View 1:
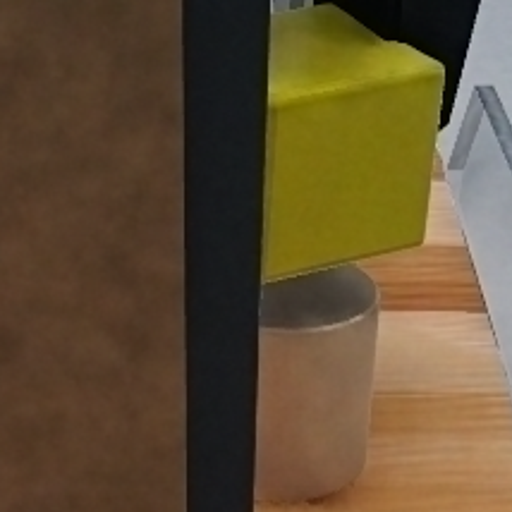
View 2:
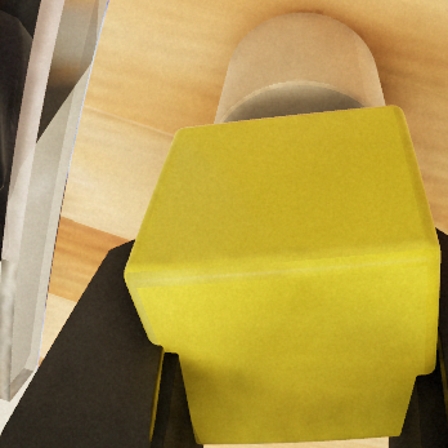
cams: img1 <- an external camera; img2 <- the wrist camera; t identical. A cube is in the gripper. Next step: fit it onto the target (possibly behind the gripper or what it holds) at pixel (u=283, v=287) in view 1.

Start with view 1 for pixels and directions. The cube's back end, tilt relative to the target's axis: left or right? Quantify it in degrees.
right, 1°
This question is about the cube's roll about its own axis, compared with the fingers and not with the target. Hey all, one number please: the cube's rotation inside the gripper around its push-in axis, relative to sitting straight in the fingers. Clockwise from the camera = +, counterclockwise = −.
-8°
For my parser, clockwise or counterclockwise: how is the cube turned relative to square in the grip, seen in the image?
counterclockwise
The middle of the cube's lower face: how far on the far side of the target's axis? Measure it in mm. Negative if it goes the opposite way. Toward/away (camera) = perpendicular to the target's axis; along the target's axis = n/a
0.0
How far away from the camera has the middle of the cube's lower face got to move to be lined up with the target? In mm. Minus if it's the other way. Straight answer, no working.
0.0
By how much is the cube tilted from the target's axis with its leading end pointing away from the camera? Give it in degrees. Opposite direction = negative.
+1
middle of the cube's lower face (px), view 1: x=287, y=229
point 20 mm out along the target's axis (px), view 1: x=291, y=164
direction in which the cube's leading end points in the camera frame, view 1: [0.03, 0.85, 0.53]
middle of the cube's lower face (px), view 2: x=301, y=207
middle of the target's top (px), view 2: x=301, y=168
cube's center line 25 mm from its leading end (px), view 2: x=296, y=345
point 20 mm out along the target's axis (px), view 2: x=300, y=258
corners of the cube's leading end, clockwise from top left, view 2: x=174, y=124, x=402, y=99, x=407, y=277, x=219, y=292
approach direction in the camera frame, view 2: [0.05, -0.58, 0.81]
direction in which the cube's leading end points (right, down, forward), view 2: [0.06, -0.56, 0.83]
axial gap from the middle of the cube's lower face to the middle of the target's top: 9.6 mm
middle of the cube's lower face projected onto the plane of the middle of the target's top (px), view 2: x=301, y=168
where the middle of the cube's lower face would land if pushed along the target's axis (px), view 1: x=283, y=287
